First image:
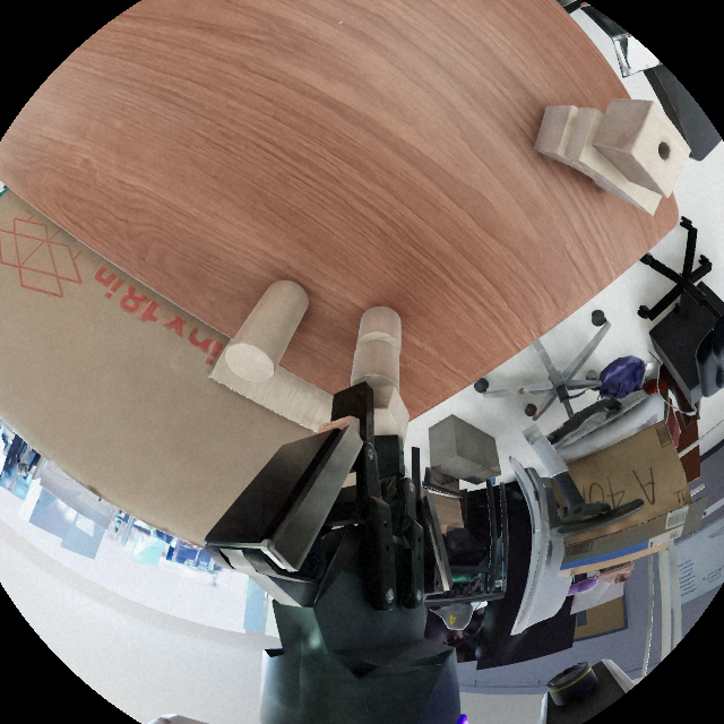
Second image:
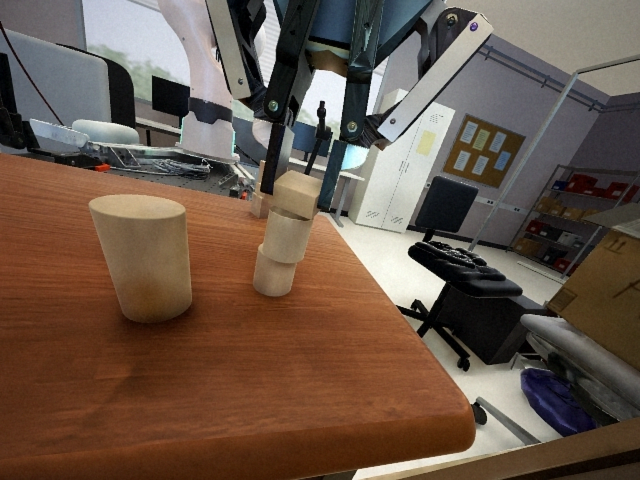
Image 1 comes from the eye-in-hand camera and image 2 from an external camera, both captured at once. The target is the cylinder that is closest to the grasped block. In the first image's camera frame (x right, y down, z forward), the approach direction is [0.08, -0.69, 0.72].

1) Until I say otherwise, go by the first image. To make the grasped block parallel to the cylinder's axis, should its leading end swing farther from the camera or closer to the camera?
Farther
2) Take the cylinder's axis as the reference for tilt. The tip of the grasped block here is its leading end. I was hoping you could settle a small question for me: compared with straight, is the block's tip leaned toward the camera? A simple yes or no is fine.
Yes
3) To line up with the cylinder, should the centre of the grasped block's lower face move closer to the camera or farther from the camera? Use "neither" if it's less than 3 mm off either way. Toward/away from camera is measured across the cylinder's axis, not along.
neither
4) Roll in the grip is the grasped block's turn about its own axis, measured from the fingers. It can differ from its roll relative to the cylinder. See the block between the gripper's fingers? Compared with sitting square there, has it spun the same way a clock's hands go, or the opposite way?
It has spun the same way as a clock's hands, by 10°.
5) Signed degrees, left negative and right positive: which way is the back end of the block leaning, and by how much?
-12°
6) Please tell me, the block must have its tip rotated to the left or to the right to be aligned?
To the left.
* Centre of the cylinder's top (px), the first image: (374,391)
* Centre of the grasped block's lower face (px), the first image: (379,401)
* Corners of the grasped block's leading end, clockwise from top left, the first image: (346,385), (395,385), (410,416), (366,414)
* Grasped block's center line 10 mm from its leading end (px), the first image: (374,416)
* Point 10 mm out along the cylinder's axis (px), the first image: (373,405)
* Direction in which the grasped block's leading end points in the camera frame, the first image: [0.29, -0.75, 0.60]
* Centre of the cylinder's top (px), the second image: (292,212)
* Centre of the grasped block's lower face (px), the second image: (298,203)
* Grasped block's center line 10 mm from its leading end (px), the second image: (301,188)
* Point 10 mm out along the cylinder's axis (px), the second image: (295,197)
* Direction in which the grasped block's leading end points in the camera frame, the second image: [-0.21, 0.80, 0.56]
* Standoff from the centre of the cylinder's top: 6.2 mm
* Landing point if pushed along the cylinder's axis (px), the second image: (296,212)
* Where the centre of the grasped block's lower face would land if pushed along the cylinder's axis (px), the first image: (379,392)
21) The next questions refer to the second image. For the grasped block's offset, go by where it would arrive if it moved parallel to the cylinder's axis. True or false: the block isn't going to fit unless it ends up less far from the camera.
True
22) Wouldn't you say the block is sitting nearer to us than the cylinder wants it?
No
